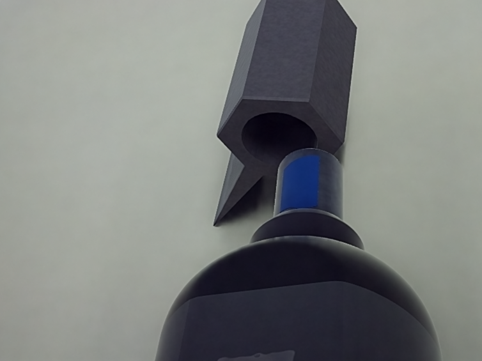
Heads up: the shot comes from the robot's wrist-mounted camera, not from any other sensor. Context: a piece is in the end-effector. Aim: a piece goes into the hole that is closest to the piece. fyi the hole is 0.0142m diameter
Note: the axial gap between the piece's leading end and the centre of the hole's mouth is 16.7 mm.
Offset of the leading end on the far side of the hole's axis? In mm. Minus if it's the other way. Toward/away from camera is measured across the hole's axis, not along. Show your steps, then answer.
Leading end at [310, 171], hole at [279, 140]
Gap along the axis ≈ 16.7 mm
Pushed straight in, it lands at [321, 98]
Its miss has a component of 48.0 px closer to the camera
Scale that way ≈ 3.93 px/mm
Offset = 48.0 / 3.93 = 12.2 mm
Answer: -12.2
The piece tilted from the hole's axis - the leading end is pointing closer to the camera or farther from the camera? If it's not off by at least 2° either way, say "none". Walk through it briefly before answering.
Leading end at [310, 171]
30 mm back along its center line: [302, 331]
If it were straight, that would be at [285, 344]
The difference has a component of 13.8 px closer to the camera
At about 3.89 px/mm, that's 13.8 / 3.89 = 3.5 mm
Its back end leans asin(3.5 / 30) = 7° that way, so its leading end points farther from the camera
Answer: Farther
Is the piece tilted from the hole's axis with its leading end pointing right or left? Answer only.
Left
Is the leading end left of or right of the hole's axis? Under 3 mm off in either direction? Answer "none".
Right
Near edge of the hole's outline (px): [283, 113]
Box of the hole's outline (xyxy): [241, 112, 317, 166]
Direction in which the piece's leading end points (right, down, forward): [0.06, -0.62, 0.78]
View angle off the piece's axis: 43°
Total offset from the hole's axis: 13.7 mm
